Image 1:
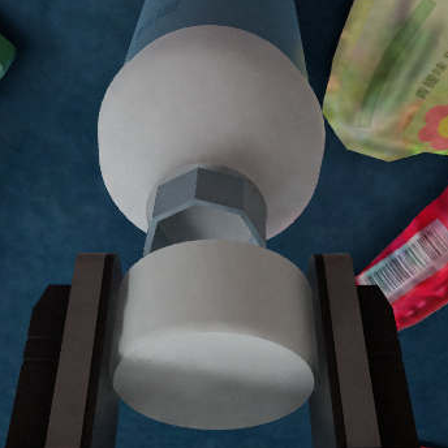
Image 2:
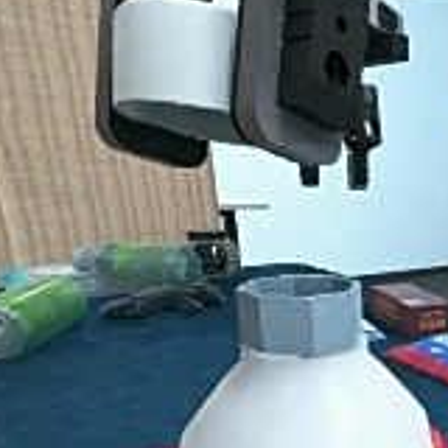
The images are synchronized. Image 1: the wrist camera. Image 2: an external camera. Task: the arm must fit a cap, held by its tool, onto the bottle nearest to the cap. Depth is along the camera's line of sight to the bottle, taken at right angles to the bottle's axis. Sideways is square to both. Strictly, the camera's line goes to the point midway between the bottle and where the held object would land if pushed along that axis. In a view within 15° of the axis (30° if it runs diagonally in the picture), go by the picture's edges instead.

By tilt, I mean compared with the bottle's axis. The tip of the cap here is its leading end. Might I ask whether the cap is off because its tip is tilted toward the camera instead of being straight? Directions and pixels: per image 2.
Yes
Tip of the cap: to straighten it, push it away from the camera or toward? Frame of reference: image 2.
Away
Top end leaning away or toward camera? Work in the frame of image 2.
away
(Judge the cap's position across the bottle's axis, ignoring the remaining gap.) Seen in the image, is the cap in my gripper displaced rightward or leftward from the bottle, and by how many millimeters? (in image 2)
Leftward, 14.7 mm
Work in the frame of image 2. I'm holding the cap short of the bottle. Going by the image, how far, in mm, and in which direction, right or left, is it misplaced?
14.7 mm, left
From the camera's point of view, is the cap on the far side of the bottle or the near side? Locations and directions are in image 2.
The near side
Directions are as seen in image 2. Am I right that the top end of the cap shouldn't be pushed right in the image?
Yes
